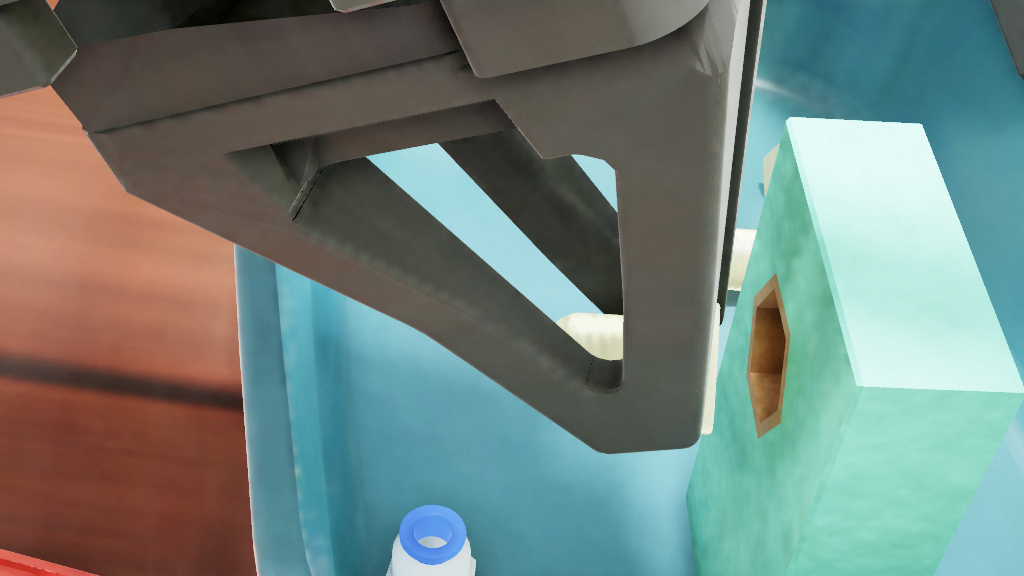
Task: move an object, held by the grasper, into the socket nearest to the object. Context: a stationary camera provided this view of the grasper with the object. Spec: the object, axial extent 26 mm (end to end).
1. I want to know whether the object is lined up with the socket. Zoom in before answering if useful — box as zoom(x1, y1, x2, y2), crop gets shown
zoom(600, 200, 920, 520)
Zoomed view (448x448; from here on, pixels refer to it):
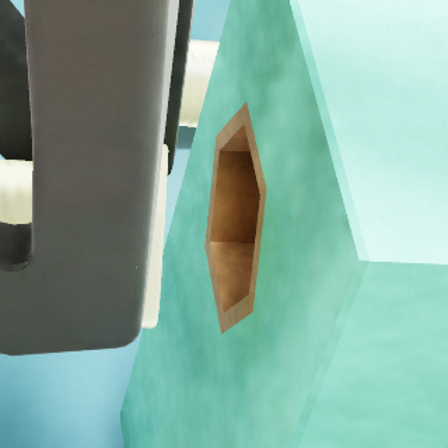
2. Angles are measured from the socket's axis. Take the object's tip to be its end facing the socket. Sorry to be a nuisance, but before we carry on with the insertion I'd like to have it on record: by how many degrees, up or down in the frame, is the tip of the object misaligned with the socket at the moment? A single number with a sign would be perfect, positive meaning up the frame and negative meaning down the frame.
-2°
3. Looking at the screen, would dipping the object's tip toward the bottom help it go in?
No
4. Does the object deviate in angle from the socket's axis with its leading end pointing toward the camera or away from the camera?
toward
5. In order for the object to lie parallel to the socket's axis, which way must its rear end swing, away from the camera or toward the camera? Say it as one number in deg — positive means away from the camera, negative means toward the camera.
-12
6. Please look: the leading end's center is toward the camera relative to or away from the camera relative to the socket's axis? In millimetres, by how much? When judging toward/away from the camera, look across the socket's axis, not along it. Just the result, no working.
10.7 mm toward
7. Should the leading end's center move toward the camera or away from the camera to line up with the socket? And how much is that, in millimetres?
10.7 mm away
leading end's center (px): (162, 237)
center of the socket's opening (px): (233, 219)
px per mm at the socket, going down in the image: 9.7
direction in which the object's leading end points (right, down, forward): [0.99, 0.06, -0.14]
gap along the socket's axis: 9.7 mm
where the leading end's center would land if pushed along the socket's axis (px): (261, 241)
